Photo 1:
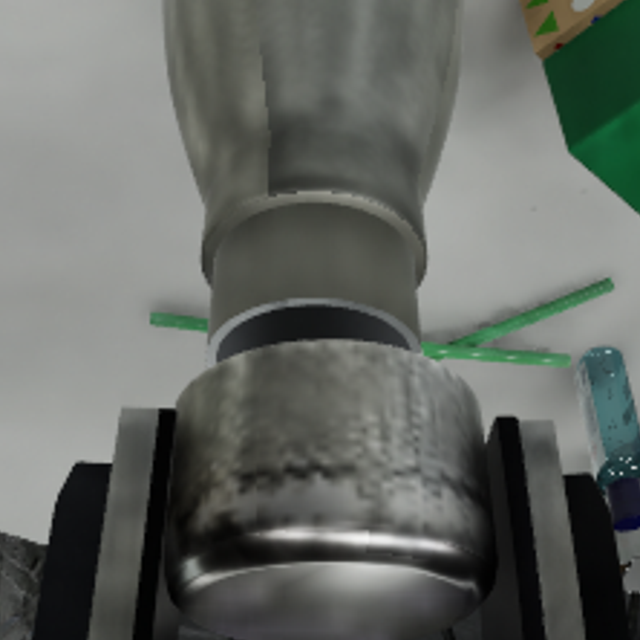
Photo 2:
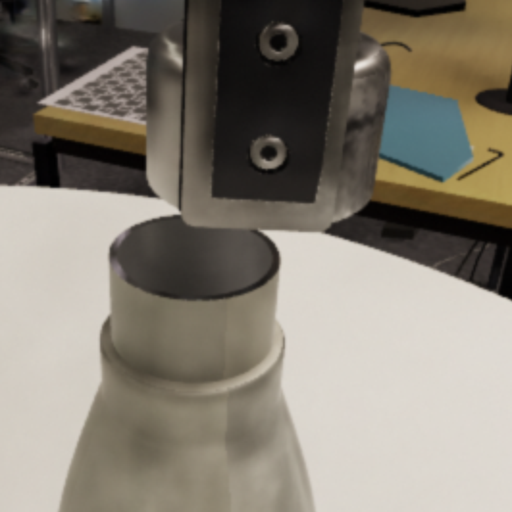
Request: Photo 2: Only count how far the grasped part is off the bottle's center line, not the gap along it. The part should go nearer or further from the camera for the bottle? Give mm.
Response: Further, 1 mm.
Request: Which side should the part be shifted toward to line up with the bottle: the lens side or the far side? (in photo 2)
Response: the far side
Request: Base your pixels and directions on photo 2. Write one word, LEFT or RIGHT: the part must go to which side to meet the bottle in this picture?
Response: LEFT
